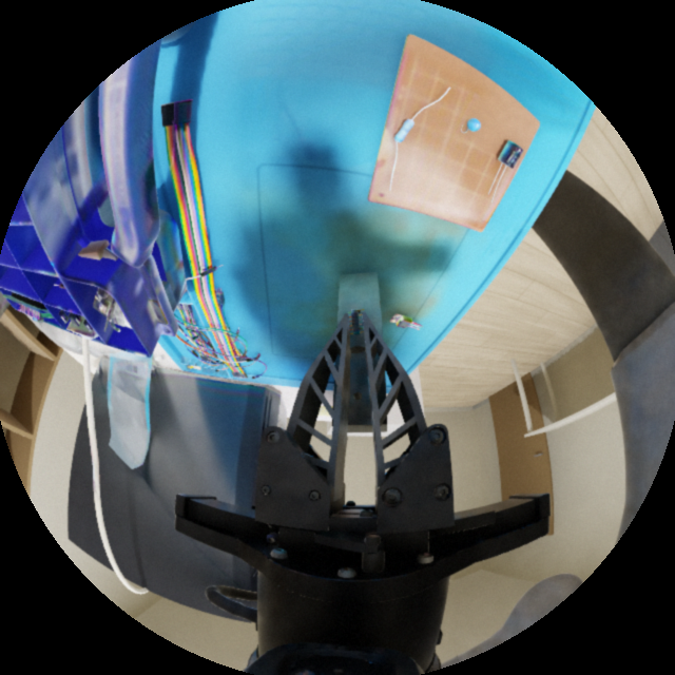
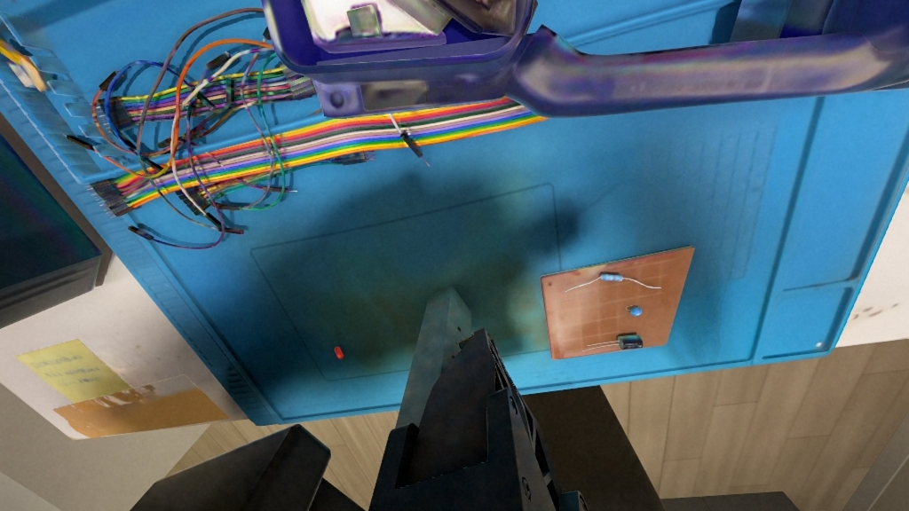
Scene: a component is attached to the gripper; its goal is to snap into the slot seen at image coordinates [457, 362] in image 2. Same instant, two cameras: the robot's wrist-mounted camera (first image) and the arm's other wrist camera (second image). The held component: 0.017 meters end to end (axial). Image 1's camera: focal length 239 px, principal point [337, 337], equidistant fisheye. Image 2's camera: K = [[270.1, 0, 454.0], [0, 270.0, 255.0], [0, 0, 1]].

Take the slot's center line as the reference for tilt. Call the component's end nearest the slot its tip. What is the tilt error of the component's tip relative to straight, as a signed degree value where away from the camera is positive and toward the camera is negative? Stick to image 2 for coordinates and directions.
-8.4°
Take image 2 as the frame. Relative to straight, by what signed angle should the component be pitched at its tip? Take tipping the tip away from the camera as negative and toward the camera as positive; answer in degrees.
-8.4°
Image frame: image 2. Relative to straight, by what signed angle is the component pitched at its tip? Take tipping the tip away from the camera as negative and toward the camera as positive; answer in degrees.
+8.4°
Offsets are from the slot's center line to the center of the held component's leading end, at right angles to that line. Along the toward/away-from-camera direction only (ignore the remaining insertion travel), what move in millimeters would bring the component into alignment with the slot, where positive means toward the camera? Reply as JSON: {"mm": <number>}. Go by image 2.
{"mm": 7.3}
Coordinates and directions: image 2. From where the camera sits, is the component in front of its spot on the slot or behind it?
behind
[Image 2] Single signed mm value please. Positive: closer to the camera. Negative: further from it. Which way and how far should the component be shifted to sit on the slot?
7.3
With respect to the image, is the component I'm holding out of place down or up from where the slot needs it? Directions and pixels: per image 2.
up
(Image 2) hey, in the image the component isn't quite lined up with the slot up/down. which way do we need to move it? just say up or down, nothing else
down
